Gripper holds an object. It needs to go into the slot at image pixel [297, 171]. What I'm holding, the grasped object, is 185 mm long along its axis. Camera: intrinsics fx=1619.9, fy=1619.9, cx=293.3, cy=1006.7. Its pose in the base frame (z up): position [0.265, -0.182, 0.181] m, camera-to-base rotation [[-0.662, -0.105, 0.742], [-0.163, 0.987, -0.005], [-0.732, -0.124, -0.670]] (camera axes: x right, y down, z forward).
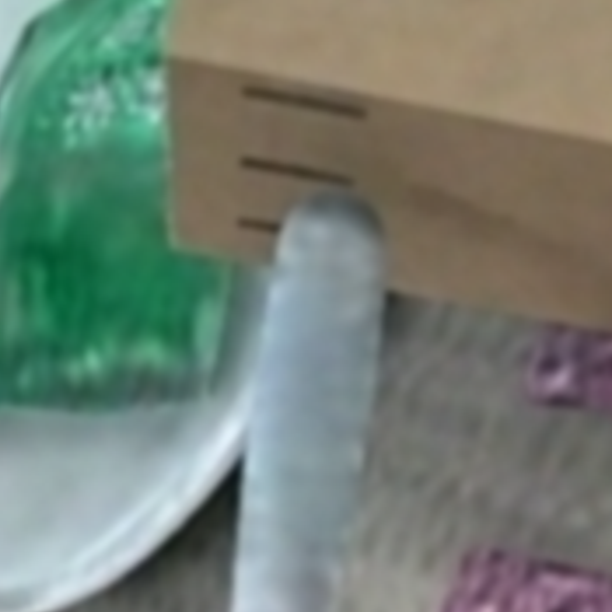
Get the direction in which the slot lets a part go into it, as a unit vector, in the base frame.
[0.00, -1.00, 0.00]
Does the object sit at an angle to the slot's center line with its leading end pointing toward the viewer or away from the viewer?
Away
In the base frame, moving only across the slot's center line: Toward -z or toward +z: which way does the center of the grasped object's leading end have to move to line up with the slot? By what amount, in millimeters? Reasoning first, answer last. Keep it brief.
Move to the right ≈ -5.6 mm, along [-0.62, 0.00, -0.79]
Move away from the viewer ≈ 8.3 mm, along [0.79, 0.00, -0.62]
z: -5.6 × -0.79 + 8.3 × -0.62 = -0.7 mm
Answer: 0.7 mm -z
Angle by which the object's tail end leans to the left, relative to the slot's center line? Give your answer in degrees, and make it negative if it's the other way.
-1
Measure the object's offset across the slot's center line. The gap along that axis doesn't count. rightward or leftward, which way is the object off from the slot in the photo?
rightward
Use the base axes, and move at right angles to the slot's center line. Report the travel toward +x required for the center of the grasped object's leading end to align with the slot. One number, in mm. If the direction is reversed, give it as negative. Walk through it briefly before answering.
Move to the right ≈ -5.6 mm, along [-0.62, 0.00, -0.79]
Move away from the viewer ≈ 8.3 mm, along [0.79, 0.00, -0.62]
x: -5.6 × -0.62 + 8.3 × 0.79 = 10.0 mm
Answer: +10.0
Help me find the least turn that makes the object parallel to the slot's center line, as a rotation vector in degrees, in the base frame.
[-11, 0, -15]
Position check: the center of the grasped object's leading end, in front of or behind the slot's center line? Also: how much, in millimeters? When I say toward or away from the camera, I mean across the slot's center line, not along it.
8.3 mm in front
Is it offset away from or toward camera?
Toward
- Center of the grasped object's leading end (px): [341, 193]
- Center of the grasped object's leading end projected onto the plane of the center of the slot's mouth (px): [349, 144]
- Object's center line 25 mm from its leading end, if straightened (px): [306, 406]
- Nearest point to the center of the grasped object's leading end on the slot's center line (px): [289, 218]
